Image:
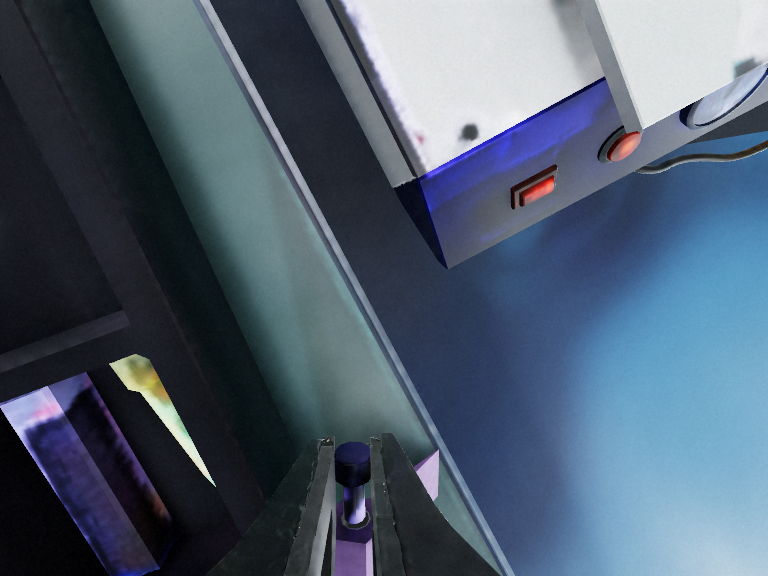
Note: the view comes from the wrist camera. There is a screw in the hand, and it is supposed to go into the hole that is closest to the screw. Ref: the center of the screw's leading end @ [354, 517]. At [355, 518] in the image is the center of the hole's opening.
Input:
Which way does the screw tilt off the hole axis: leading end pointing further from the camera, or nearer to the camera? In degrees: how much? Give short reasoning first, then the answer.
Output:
Leading end at [354, 517]
10 mm back along its center line: [353, 479]
If it were straight, that would be at [353, 479]
The difference has a component of 0.2 px nearer to the camera
At about 2.93 px/mm, that's 0.2 / 2.93 = 0.1 mm
Its tail end leans asin(0.1 / 10) = 1° that way, so its leading end points further from the camera
Answer: 1 deg further

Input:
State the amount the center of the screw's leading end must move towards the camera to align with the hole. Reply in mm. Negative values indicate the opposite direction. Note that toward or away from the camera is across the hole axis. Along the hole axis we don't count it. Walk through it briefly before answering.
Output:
Leading end at [354, 517], hole at [355, 518]
Gap along the axis ≈ 1.9 mm
Pushed straight in, it lands at [354, 524]
Its miss has a component of 6.2 px nearer to the camera
Scale that way ≈ 3.25 px/mm
Offset = 6.2 / 3.25 = 1.9 mm
Answer: -1.9

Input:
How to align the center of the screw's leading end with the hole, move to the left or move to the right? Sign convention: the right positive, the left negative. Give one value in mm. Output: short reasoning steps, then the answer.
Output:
Leading end at [354, 517], hole at [355, 518]
Gap along the axis ≈ 1.9 mm
Pushed straight in, it lands at [354, 524]
Its miss has a component of 1.1 px to the left
Scale that way ≈ 4.31 px/mm
Offset = 1.1 / 4.31 = 0.3 mm
Answer: +0.3
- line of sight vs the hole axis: 49 deg
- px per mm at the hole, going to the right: 4.3
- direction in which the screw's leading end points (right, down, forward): [0.01, 0.98, 0.22]
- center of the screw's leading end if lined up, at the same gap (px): [355, 511]
